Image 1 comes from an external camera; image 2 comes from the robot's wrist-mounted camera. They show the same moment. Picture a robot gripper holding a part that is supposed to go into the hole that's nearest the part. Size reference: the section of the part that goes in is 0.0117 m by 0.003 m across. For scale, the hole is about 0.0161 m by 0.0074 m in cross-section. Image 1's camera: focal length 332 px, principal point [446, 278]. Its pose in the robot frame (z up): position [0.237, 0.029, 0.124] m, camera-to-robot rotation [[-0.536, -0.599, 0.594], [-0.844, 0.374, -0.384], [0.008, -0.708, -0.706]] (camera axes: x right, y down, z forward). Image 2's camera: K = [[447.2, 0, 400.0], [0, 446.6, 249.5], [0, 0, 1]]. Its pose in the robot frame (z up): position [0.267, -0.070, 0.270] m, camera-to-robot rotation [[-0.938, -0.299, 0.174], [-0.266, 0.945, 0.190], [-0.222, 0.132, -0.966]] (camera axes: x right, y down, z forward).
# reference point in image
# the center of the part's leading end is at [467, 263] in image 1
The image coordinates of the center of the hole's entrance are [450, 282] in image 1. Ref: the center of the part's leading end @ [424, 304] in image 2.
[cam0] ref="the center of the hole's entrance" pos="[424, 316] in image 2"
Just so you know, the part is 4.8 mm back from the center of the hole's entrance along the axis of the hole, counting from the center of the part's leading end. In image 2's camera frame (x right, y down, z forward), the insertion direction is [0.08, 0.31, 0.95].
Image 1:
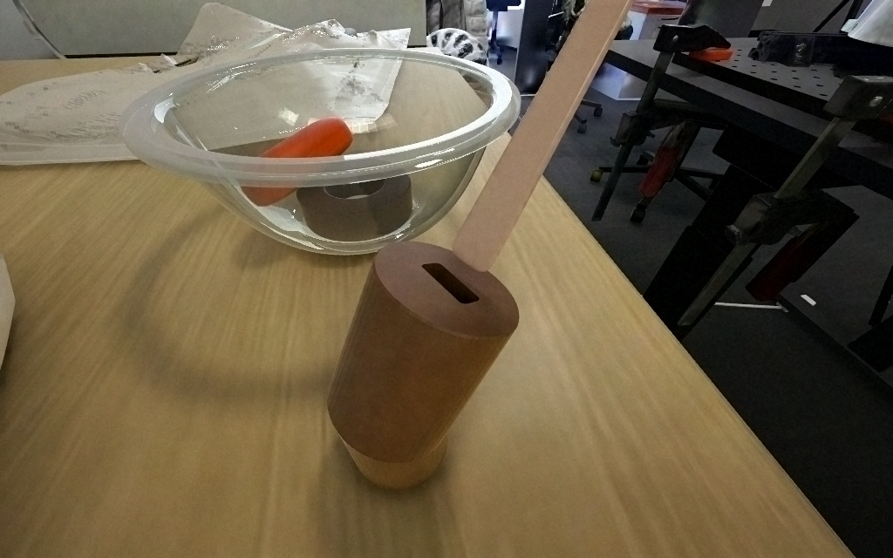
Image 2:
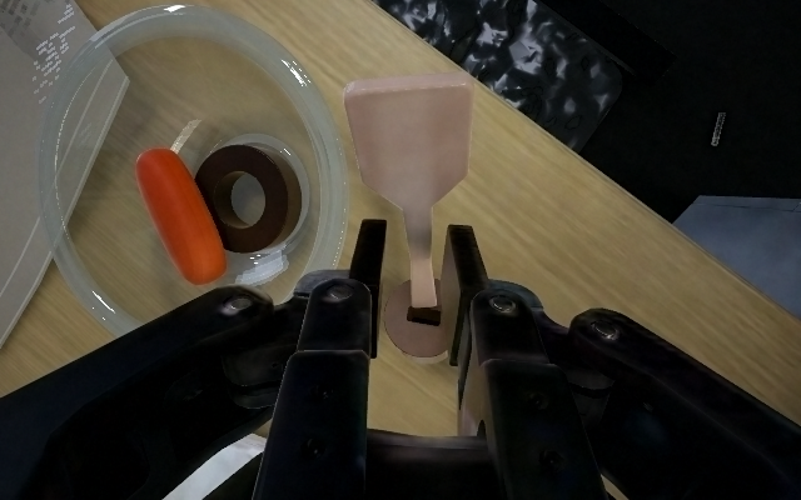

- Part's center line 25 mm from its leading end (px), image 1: [518, 169]
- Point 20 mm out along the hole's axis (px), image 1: [485, 209]
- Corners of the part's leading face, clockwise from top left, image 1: [448, 252], [453, 251], [487, 274], [483, 276]
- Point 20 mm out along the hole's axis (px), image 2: [422, 308]
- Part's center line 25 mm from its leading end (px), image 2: [423, 289]
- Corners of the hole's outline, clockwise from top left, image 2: [408, 305], [442, 311], [439, 326], [405, 320]
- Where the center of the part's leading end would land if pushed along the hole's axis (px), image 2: [424, 306]
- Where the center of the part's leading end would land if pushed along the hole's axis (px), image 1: [460, 278]
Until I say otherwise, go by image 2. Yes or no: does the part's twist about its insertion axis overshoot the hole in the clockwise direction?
No
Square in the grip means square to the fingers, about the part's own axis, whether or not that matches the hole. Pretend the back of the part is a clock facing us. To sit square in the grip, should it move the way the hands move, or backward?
It should move the way the hands move, 6°.
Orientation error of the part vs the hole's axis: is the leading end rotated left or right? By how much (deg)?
1° left
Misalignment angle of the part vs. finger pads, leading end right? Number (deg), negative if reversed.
6
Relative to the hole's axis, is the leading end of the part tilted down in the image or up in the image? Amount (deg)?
3° down
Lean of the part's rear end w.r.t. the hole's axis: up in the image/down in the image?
Up
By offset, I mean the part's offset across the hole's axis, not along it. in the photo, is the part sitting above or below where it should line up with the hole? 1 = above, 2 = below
1
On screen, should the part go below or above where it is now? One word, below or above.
below
